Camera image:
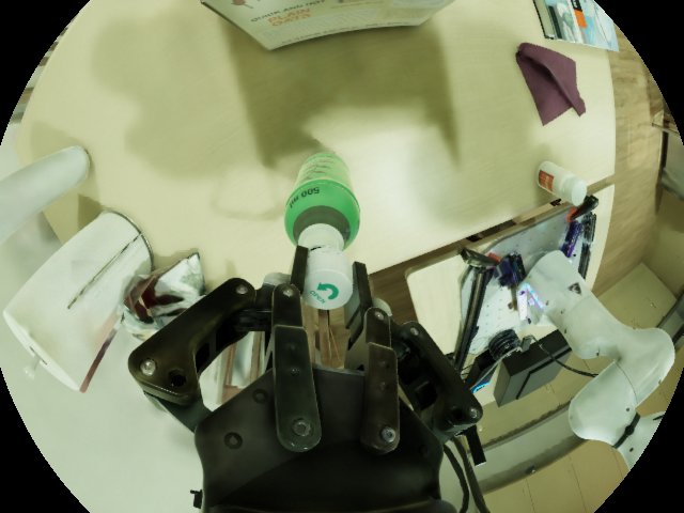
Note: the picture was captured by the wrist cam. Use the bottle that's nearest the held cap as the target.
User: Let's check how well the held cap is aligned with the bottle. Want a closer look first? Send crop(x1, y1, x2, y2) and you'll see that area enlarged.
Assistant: crop(250, 210, 360, 320)
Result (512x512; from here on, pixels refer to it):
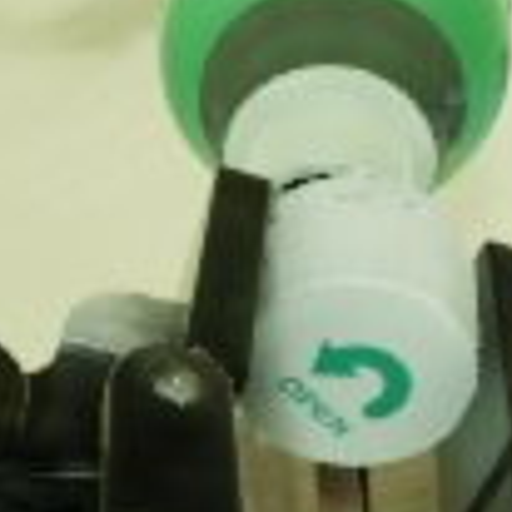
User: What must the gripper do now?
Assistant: Move the held cap 4.0 mm left and 2.2 mm to the far side. Then slide it straight on.
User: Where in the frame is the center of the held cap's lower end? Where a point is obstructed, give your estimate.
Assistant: (355, 274)
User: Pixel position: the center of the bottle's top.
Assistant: (326, 240)
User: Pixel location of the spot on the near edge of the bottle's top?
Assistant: (327, 161)
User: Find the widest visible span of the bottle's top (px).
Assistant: 182
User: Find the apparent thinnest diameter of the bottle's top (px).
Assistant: 148
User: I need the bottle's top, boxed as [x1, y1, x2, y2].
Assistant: [235, 161, 417, 311]
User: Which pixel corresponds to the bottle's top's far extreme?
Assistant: (325, 311)
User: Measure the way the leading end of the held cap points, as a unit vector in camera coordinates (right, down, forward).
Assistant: [-0.04, -0.57, 0.82]
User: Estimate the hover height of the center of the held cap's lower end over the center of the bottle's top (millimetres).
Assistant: 10.6
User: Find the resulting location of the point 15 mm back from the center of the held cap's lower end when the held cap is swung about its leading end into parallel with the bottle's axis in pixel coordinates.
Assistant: (354, 349)
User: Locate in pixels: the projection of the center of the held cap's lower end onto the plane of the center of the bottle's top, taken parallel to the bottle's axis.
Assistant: (355, 227)
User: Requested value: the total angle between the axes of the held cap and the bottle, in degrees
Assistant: 0
